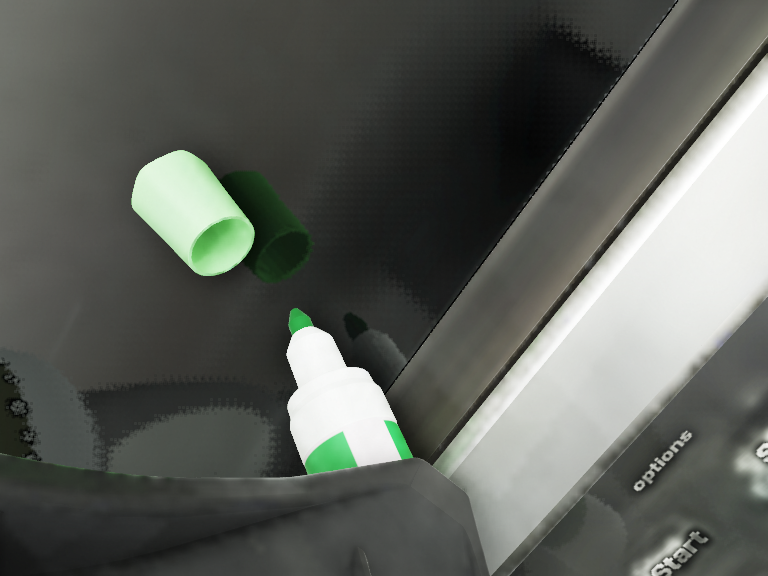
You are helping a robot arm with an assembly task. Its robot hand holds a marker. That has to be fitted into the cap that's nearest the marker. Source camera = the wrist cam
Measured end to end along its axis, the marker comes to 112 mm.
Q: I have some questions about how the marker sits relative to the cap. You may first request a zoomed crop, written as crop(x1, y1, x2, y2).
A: crop(120, 150, 410, 440)
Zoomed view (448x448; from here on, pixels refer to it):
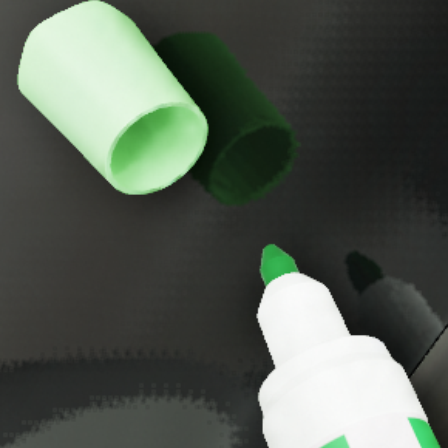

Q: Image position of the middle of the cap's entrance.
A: [158, 149]

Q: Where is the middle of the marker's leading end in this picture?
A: [269, 247]

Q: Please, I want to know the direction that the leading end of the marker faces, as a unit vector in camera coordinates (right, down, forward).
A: [-0.40, -0.75, 0.52]

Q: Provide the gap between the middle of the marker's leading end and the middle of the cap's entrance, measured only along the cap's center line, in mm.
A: 23.8

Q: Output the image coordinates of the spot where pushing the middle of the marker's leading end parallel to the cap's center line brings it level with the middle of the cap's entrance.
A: [172, 137]

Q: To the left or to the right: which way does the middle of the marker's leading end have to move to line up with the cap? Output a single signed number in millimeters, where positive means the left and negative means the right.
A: 2.5

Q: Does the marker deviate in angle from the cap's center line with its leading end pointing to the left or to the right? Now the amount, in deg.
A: 15° right

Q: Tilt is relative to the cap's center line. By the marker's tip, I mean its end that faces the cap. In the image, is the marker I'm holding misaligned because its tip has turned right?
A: Yes
